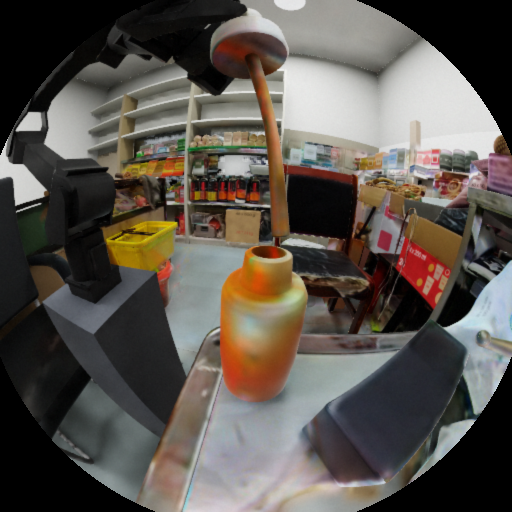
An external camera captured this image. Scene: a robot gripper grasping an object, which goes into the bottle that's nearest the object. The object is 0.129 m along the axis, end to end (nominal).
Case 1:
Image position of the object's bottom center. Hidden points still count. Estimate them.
[281, 237]
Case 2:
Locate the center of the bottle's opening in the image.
[268, 251]
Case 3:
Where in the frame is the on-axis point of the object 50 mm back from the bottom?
[265, 116]
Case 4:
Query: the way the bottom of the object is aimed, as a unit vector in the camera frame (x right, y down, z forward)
[0.12, 0.97, 0.19]
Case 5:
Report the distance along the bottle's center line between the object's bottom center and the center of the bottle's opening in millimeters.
9.2 mm
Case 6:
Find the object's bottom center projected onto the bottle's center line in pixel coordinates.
[270, 231]
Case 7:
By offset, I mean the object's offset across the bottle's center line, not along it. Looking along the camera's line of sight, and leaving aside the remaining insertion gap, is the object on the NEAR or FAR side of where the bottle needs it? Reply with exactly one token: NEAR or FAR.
NEAR
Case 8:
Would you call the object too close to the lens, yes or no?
Yes
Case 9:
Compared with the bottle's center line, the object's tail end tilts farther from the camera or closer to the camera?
farther
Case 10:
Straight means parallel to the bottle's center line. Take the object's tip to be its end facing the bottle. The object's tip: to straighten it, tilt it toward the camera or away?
Away, by 11°.
